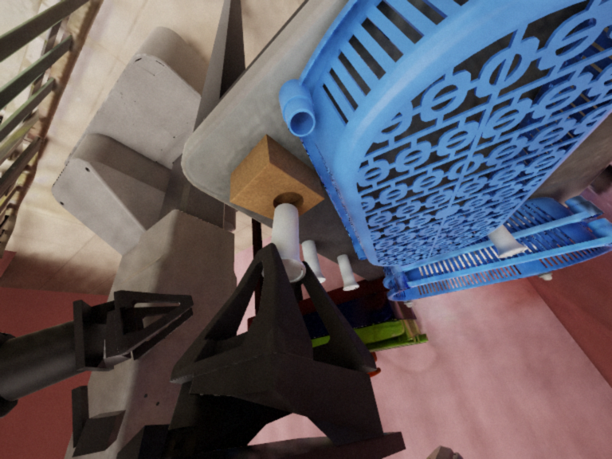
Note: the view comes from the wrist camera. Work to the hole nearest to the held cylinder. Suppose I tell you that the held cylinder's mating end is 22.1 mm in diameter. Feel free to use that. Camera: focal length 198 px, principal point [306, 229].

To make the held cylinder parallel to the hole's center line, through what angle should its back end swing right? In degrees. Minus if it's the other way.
6.9

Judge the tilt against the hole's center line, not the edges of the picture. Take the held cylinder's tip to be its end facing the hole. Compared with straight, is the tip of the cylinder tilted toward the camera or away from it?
The tip is tilted 14.6° away from the camera.

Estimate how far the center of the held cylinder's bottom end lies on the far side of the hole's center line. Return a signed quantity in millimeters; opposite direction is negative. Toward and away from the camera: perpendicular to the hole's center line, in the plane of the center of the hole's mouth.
8

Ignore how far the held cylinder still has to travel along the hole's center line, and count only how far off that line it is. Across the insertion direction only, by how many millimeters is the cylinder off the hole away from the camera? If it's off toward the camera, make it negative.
+8 mm
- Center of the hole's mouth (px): [288, 202]
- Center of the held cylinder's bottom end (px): [286, 212]
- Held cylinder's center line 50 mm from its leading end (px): [284, 254]
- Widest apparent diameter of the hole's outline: 31 px
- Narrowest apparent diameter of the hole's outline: 20 px
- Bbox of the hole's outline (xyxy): [273, 192, 303, 212]
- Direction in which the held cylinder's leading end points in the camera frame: [-0.04, -0.70, 0.72]
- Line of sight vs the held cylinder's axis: 39.3°
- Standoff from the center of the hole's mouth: 5 mm
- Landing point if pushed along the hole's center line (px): [285, 208]
